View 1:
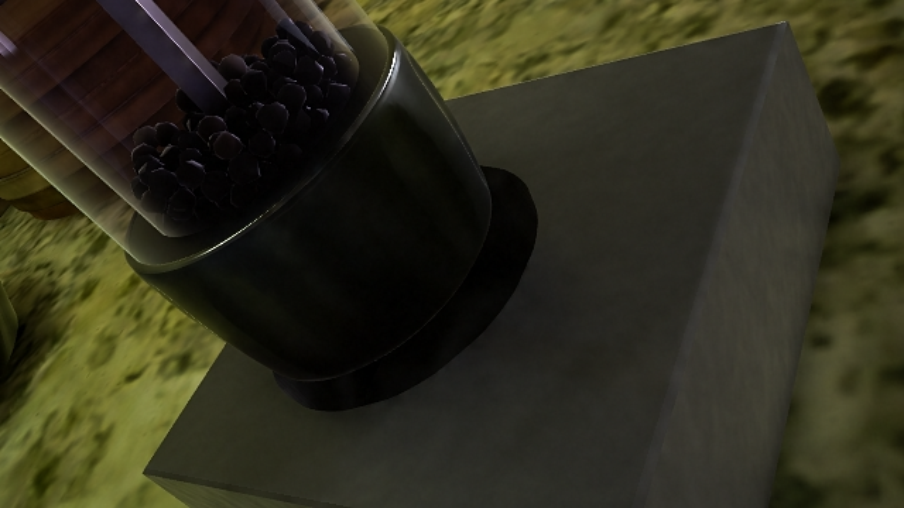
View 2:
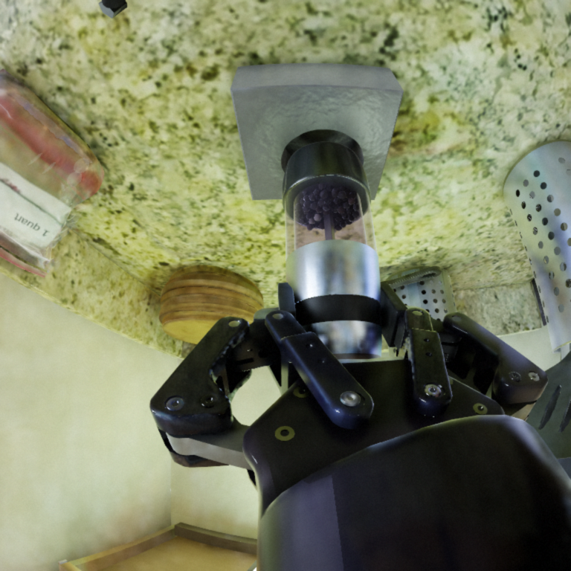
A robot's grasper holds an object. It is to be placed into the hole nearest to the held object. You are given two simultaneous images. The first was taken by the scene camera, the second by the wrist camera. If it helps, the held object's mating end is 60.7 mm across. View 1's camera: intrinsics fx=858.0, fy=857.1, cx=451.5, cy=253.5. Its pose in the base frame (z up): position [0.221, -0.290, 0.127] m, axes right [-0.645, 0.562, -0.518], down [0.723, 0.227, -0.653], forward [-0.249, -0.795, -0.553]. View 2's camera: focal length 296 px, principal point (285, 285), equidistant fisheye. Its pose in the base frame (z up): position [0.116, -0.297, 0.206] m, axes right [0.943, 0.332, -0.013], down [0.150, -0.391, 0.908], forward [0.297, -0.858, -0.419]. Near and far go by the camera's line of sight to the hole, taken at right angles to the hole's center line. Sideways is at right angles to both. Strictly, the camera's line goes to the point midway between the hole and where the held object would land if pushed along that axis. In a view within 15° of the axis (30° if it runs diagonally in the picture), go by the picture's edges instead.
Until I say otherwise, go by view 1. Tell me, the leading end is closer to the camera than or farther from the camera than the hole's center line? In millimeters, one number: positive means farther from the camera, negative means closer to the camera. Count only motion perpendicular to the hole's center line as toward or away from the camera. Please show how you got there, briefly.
View 1: leading end at (377, 269), hole at (397, 276)
View 2: leading end at (323, 167), hole at (322, 162)
Let g be the gap along the axis, d the offset away from view 1's camera, and s the offset to the right in view 1
s ≈ -1.9 mm
In view 1 it looks 3.6 mm out along the axis: 0.84 g + 0.54 d = 3.6
In view 2 it looks 0.2 mm across the axis (right is positive): -0.66 d - 0.75 s = 0.2
Solving: g = 3.1 mm, d = 1.9 mm
So: 1.9
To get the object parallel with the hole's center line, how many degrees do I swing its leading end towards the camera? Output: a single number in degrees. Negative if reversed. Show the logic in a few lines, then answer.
If it were straight, the object would be seen about 59° from end-on
It's seen about 60° from end-on
Its rear end leans 60 - 59 = 1° farther from the camera, so its leading end points closer to the camera
So: -1
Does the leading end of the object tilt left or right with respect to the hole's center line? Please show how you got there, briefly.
Leading end at (377, 269)
50 mm back along its center line: (196, 76)
If it were straight, that would be at (204, 72)
The difference has a component of 8.3 px left
At about 6.13 px/mm, that's 8.3 / 6.13 = 1.4 mm
Its rear end leans asin(1.4 / 50) = 2° that way, so its leading end points right
So: Right
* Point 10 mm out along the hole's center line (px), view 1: (367, 243)
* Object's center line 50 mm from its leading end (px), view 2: (328, 222)
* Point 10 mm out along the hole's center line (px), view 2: (323, 171)
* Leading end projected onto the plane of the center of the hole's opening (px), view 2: (323, 165)
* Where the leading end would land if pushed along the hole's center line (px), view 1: (386, 279)
